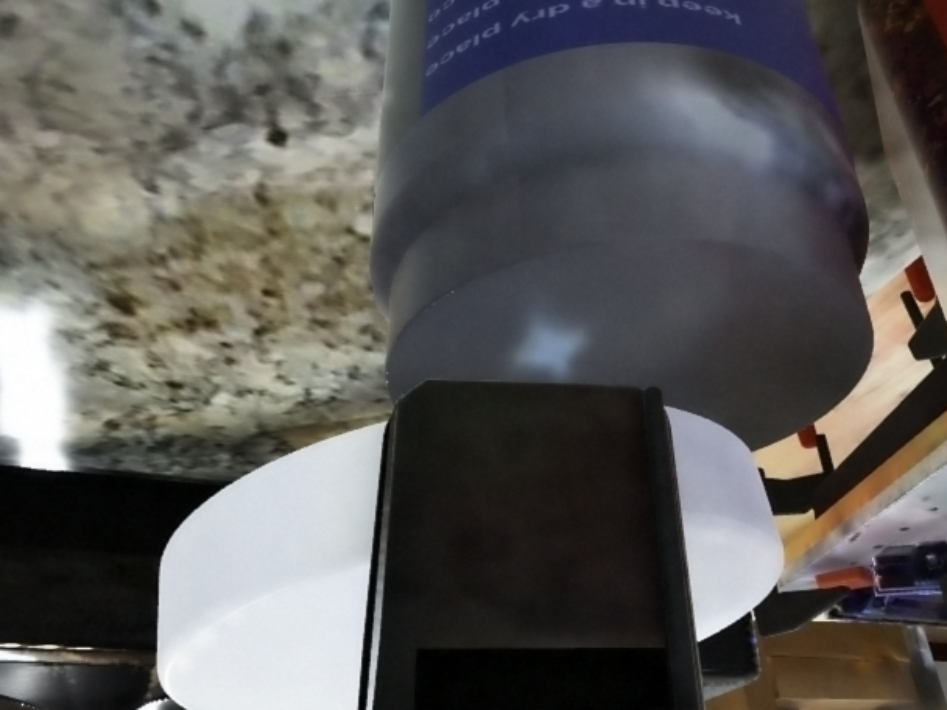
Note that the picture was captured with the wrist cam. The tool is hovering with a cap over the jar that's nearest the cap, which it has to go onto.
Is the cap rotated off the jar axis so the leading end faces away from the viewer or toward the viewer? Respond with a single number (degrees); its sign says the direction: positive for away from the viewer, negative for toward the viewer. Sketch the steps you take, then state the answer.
If it were straight, the cap would be seen about 71° from end-on
It's seen about 69° from end-on
Its back end leans 71 - 69 = 2° toward the viewer, so its leading end points away from the viewer
So: 2

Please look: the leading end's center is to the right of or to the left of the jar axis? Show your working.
Leading end at (473, 543), jar at (626, 386)
Gap along the axis ≈ 17.6 mm
Pushed straight on, it lands at (473, 406)
Its miss has a component of 154.0 px to the left
Scale that way ≈ 8.1 px/mm
Offset = 154.0 / 8.1 = 19.0 mm
So: Left

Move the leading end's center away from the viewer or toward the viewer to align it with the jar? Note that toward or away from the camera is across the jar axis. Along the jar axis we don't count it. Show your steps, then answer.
Leading end at (473, 543), jar at (626, 386)
Gap along the axis ≈ 17.6 mm
Pushed straight on, it lands at (473, 406)
Its miss has a component of 11.4 px away from the viewer
Scale that way ≈ 3.79 px/mm
Offset = 11.4 / 3.79 = 3.0 mm
So: Toward

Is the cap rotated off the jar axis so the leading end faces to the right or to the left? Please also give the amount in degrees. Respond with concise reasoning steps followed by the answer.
Leading end at (473, 543)
10 mm back along its center line: (487, 632)
If it were straight, that would be at (473, 634)
The difference has a component of 14.1 px to the right
At about 9.27 px/mm, that's 14.1 / 9.27 = 1.5 mm
Its back end leans asin(1.5 / 10) = 9° that way, so its leading end points to the left
So: Left, 9°

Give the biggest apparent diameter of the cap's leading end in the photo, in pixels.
601 px

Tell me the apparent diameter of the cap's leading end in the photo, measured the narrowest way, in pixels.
228 px

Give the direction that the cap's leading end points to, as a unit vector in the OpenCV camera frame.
[-0.19, -0.79, 0.58]

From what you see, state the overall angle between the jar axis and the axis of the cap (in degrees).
9°
